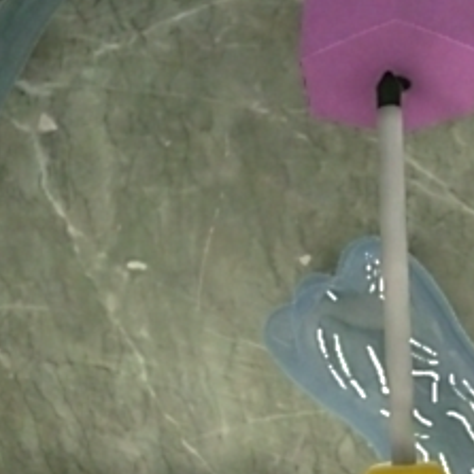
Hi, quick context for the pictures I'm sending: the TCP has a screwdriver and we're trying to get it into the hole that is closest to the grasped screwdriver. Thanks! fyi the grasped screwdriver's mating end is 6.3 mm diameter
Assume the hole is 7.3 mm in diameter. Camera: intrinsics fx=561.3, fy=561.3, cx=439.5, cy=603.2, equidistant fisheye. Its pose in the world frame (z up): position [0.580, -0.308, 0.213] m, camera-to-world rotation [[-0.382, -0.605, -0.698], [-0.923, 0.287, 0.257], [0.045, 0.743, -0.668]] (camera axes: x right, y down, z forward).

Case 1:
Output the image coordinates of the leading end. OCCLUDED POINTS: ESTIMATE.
(388, 72)

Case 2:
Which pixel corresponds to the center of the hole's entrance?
(394, 84)

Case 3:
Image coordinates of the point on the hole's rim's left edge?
(379, 85)

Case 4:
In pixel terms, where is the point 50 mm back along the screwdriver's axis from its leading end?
(393, 255)

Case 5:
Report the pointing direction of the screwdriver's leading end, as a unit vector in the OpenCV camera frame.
[-0.04, -0.93, -0.37]

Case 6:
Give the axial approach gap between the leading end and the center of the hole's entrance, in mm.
0.6 mm

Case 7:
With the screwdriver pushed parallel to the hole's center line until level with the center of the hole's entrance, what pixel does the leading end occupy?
(388, 70)

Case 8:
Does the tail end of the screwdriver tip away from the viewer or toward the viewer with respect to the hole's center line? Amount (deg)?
Away, 8 deg

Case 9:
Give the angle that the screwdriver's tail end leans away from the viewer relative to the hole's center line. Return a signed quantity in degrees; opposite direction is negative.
8

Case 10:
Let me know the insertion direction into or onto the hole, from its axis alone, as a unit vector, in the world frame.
[0.77, -0.30, -0.57]

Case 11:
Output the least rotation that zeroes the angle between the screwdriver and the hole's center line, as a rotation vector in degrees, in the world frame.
[3, 8, 0]

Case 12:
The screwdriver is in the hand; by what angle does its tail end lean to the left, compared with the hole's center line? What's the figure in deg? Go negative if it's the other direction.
0

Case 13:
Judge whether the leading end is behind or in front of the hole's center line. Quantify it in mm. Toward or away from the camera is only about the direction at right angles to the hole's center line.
In front, 6.2 mm

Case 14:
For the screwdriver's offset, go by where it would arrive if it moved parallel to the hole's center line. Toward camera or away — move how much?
6.2 mm away from the camera.
